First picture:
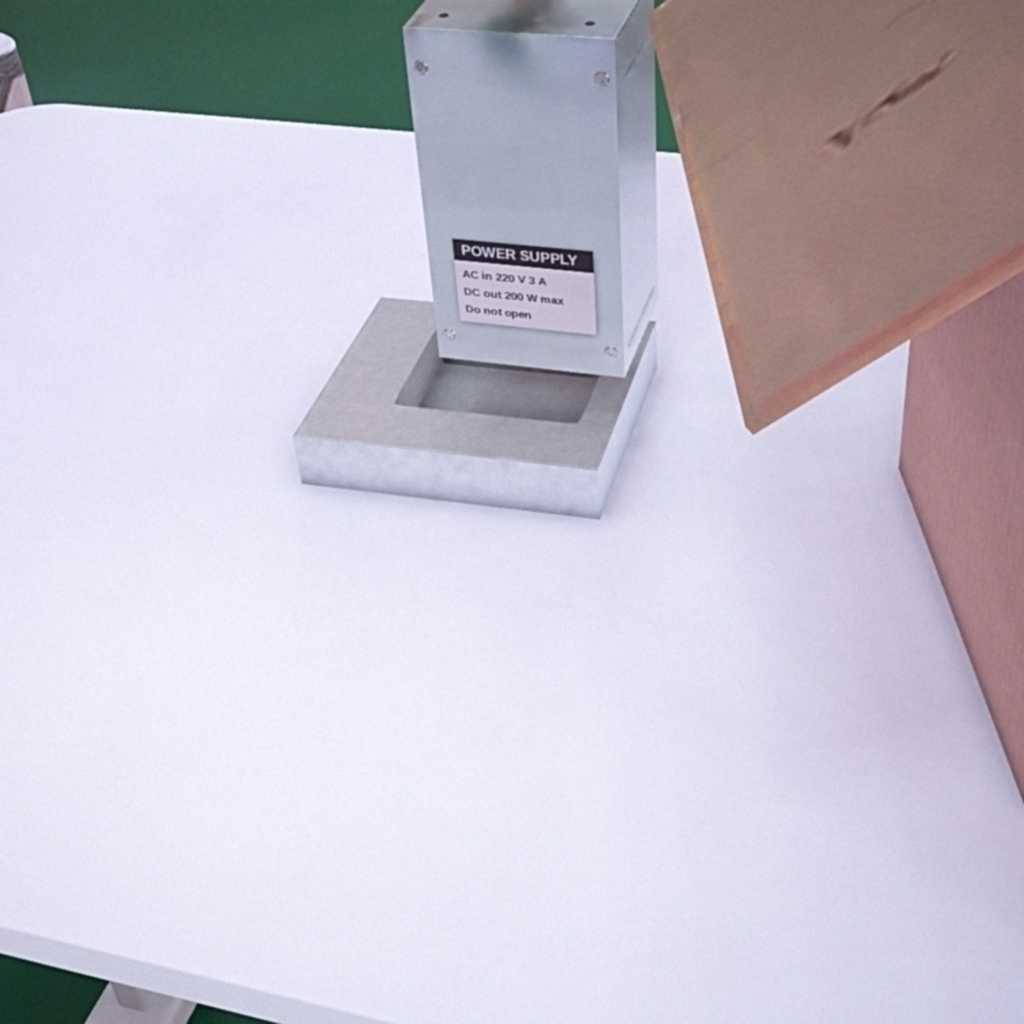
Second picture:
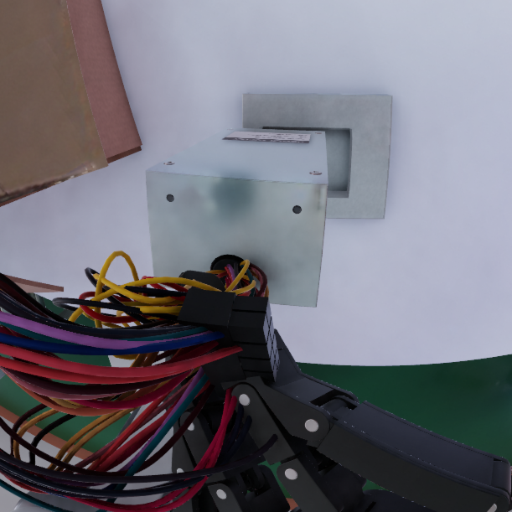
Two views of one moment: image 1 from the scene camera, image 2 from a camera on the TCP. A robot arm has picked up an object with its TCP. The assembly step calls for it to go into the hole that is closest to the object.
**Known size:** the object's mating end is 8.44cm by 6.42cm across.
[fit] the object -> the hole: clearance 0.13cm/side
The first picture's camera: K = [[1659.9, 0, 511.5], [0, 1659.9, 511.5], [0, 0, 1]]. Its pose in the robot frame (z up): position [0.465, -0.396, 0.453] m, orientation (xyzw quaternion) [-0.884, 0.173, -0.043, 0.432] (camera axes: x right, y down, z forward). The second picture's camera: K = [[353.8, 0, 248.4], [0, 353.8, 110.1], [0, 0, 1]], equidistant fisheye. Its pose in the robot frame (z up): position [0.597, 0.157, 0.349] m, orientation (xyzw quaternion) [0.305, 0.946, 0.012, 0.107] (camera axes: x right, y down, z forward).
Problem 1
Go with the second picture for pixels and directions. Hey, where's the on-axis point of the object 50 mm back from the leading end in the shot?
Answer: [265, 182]
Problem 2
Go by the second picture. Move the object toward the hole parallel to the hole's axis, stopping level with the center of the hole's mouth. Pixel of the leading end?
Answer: [278, 158]
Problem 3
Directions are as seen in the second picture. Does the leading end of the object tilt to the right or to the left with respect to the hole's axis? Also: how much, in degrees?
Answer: 0°
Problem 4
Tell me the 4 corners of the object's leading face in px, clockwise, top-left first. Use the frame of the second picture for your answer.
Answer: [227, 127], [325, 131], [321, 203], [227, 197]
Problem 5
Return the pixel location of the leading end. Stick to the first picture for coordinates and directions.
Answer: [550, 327]
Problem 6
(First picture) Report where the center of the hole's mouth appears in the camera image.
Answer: [504, 372]
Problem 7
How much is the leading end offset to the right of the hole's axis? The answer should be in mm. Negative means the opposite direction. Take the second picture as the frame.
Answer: -24
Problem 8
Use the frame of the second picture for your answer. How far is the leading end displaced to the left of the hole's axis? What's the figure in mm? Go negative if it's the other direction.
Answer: +24
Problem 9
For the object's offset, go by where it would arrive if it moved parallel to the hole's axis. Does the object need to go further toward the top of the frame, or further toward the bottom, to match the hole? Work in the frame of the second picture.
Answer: Further toward the bottom
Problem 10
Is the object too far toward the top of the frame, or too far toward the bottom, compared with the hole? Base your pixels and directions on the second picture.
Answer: Too far toward the top
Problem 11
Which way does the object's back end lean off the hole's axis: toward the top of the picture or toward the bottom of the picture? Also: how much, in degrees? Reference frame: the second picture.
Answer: 0°
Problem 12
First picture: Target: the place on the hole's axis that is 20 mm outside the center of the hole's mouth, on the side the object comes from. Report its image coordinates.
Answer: [501, 336]
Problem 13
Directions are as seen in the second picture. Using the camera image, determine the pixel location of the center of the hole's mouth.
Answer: [304, 162]
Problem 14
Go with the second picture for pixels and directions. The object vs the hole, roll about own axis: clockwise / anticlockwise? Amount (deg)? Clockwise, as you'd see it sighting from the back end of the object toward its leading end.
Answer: clockwise, 1°
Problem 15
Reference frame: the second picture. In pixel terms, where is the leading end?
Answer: [274, 166]
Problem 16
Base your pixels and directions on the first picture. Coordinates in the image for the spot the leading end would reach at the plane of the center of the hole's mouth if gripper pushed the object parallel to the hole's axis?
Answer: [554, 381]
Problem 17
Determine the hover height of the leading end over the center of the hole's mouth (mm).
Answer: 29 mm
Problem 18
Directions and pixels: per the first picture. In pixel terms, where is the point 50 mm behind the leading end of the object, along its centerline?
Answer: [544, 228]
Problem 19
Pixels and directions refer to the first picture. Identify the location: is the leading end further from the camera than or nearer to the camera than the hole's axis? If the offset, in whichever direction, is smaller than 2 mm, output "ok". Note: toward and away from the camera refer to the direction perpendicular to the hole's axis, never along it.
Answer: nearer
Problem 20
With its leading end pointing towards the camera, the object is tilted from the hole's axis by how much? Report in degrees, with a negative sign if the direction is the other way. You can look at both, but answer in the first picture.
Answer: 0
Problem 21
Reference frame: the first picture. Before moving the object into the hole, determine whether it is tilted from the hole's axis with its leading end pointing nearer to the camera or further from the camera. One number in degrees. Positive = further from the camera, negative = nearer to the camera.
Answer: 0
